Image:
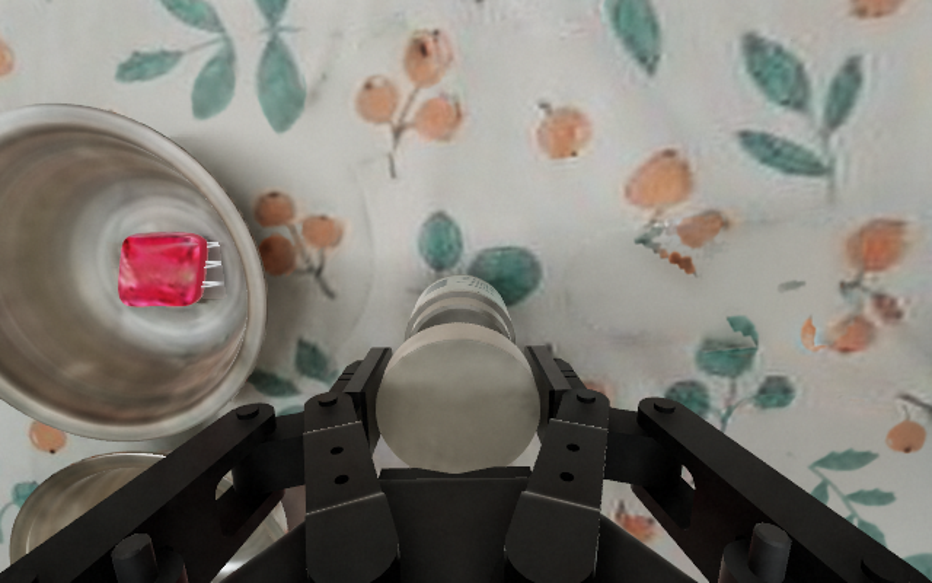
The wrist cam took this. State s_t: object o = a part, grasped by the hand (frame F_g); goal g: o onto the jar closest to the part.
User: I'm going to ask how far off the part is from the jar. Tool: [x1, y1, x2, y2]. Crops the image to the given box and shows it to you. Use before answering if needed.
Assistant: [310, 260, 540, 490]
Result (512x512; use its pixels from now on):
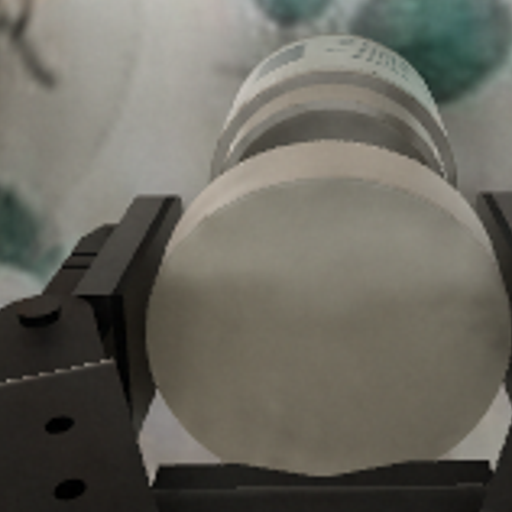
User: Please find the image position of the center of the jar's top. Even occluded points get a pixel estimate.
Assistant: [332, 213]
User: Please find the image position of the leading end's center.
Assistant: [330, 296]
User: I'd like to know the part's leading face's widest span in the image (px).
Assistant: 338
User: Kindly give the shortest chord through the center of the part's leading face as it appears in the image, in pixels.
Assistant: 295
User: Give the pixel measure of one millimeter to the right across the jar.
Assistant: 5.6
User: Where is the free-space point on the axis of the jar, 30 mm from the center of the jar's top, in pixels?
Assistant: [330, 291]
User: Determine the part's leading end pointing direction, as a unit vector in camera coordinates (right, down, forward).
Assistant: [-0.01, -0.31, 0.95]
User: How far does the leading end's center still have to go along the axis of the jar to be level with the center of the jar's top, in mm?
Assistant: 28.4 mm
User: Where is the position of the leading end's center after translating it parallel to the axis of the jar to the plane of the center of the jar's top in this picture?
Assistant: [332, 222]
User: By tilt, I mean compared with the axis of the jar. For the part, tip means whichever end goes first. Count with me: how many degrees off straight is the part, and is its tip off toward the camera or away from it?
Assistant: 4.6 degrees, toward the camera.
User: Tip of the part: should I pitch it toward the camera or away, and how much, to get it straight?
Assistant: Away, 4.6°
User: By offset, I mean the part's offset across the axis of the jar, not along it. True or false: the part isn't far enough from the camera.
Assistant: False
